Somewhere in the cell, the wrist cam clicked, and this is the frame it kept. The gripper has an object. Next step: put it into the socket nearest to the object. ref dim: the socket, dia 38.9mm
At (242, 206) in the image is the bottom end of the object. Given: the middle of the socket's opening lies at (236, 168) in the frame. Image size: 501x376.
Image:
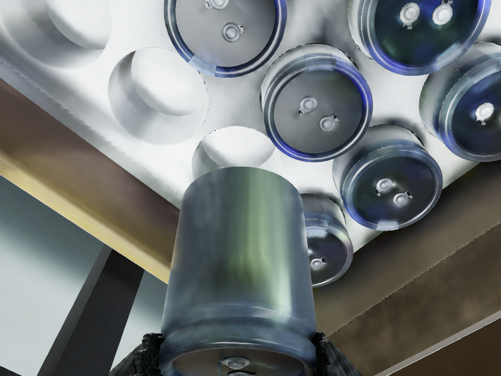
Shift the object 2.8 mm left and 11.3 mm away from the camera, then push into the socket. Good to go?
Not yet. Tilt the object's rear end 16° towards the camera, pivoting on its leading end. Then make that move, and slide it straight in.
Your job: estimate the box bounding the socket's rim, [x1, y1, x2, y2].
[191, 126, 282, 206]
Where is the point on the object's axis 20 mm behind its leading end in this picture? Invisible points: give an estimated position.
(240, 261)
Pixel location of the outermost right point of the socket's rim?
(282, 171)
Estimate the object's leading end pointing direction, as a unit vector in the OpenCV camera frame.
[0.01, -0.74, 0.68]
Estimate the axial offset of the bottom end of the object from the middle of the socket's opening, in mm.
45.1
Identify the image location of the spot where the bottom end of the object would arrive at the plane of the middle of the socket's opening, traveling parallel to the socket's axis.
(244, 145)
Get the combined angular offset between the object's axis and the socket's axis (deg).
16
